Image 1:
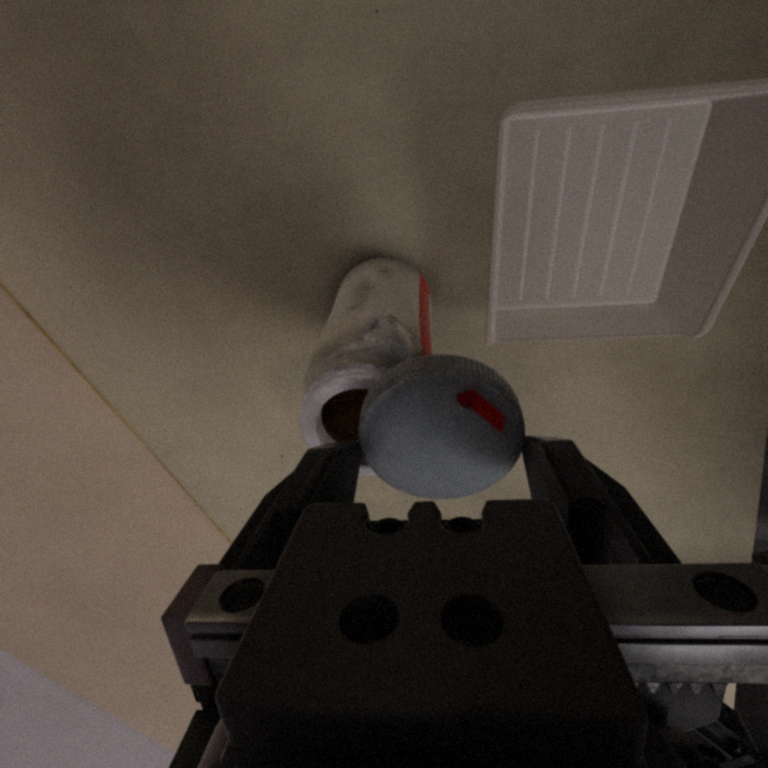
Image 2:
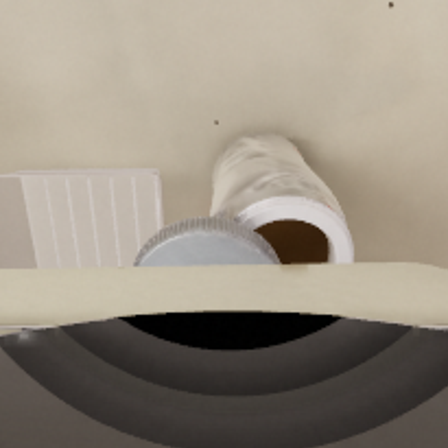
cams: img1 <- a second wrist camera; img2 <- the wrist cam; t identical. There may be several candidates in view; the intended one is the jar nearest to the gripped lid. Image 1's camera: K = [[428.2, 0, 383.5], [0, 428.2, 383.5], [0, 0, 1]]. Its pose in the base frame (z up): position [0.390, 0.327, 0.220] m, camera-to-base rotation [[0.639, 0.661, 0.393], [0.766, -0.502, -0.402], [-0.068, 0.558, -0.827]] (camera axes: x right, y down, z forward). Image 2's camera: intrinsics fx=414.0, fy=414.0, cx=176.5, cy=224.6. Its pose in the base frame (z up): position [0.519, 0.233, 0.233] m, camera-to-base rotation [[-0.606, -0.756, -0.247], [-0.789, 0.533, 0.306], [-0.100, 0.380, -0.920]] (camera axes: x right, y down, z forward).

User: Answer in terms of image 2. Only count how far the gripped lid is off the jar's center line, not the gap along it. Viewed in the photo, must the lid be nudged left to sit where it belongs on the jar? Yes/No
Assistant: No
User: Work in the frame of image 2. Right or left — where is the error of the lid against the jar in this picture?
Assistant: Left
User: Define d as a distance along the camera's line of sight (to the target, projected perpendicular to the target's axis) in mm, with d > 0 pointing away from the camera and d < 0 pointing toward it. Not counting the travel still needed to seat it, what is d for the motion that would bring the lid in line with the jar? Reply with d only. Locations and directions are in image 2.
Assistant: -2.5
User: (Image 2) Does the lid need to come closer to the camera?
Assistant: Yes.
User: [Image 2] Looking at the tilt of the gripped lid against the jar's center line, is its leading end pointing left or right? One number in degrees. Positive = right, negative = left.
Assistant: 0
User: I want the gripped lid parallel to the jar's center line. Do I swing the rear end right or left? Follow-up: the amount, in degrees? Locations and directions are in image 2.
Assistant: 0 deg
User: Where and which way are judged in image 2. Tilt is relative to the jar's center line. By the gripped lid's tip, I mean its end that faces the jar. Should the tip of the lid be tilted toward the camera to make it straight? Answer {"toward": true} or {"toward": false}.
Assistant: {"toward": false}
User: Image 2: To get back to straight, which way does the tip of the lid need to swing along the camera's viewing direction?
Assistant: Away from the camera
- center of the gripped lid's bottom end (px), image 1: [439, 424]
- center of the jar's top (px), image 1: [362, 431]
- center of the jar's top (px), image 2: [284, 266]
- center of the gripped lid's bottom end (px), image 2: [206, 284]
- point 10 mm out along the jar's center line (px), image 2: [289, 281]
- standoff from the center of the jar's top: 3.5 mm
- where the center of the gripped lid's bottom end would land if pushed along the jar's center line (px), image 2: [207, 279]
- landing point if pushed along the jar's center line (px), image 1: [438, 417]
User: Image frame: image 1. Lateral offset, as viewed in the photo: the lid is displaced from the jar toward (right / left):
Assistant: Right
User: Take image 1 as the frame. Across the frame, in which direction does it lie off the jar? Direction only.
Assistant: right
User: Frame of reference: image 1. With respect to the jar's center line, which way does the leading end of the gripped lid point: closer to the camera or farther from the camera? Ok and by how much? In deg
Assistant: 3 deg farther
